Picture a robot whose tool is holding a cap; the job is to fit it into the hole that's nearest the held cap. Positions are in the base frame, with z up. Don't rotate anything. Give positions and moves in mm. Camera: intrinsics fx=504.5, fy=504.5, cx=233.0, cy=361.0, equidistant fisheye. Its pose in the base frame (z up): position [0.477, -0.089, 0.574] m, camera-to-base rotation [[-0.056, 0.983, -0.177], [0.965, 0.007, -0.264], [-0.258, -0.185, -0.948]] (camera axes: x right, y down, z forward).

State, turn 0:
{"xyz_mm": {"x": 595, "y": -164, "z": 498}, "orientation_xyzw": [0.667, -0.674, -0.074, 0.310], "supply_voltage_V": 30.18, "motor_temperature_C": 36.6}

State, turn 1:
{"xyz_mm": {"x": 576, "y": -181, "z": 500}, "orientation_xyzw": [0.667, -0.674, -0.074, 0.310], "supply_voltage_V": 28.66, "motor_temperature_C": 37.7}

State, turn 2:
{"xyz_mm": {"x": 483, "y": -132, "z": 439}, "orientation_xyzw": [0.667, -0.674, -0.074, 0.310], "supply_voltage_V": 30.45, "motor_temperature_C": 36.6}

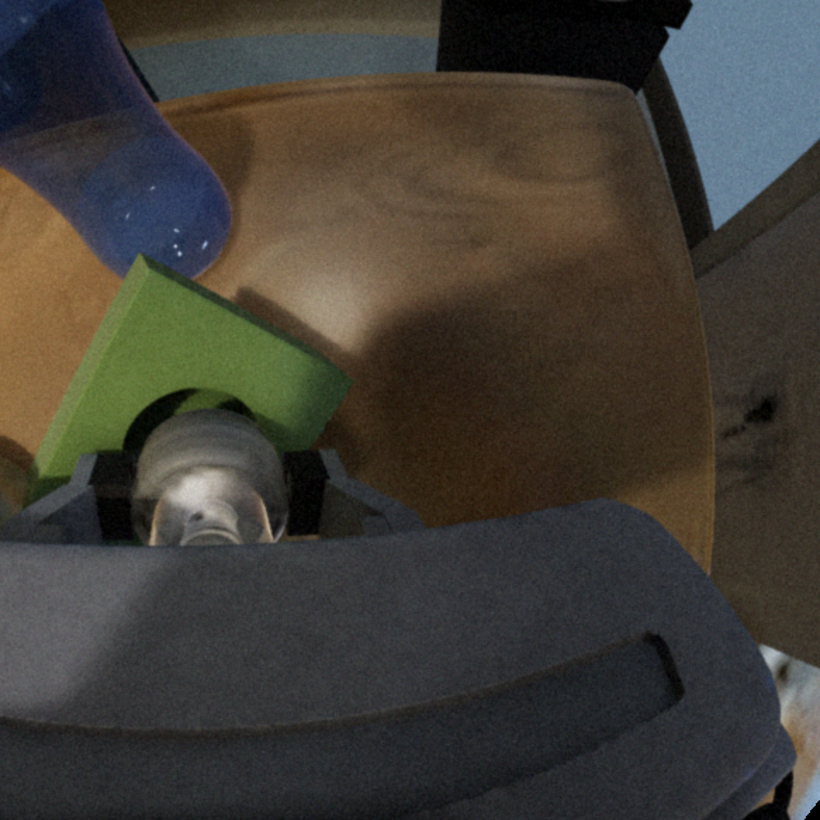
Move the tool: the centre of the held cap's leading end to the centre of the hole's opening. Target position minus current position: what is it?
{"x": -4, "y": -5, "z": -1}
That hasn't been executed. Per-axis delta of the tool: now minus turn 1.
{"x": -93, "y": 49, "z": -61}
